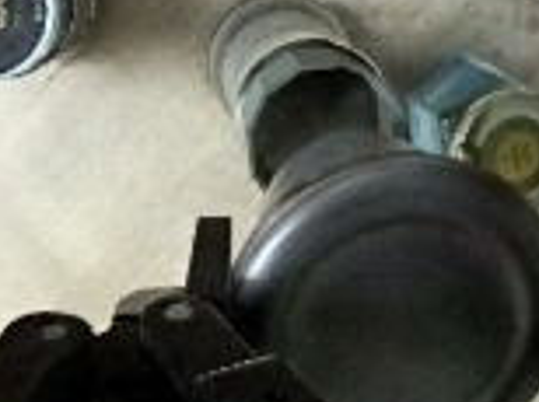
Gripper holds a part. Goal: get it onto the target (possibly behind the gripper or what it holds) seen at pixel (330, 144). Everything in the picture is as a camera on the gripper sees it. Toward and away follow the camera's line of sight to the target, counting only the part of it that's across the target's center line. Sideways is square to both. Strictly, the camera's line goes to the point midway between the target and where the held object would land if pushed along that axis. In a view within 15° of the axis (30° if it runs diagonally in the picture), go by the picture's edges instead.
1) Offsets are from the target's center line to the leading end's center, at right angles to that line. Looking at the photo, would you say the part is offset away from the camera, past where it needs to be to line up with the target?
Yes
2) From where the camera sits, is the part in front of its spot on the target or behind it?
behind
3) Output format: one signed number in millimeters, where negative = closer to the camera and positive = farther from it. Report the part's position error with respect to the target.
18.4
